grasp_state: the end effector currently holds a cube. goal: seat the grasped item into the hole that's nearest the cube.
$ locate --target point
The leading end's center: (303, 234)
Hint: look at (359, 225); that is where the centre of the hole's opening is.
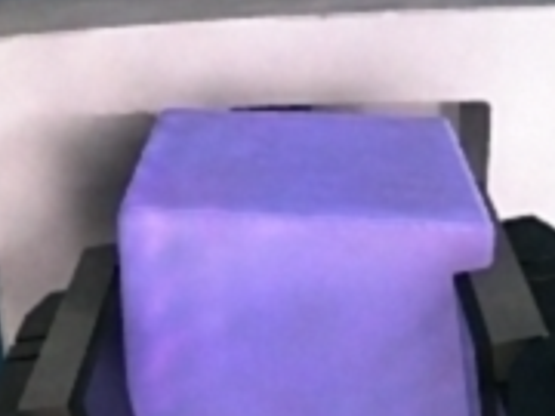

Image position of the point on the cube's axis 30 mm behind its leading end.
(305, 352)

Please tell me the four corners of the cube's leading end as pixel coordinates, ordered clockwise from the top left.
(154, 107), (452, 106), (436, 350), (169, 349)

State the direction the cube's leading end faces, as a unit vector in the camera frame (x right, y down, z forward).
[0.07, -0.40, 0.92]

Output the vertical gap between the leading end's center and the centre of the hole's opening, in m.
0.0059 m

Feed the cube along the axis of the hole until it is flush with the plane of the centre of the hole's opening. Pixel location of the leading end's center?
(293, 217)

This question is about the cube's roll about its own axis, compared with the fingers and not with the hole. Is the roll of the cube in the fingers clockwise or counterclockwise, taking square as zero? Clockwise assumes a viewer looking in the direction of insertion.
clockwise

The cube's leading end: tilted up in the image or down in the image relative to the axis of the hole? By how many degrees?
up, 0.8°

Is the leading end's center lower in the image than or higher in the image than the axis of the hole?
higher
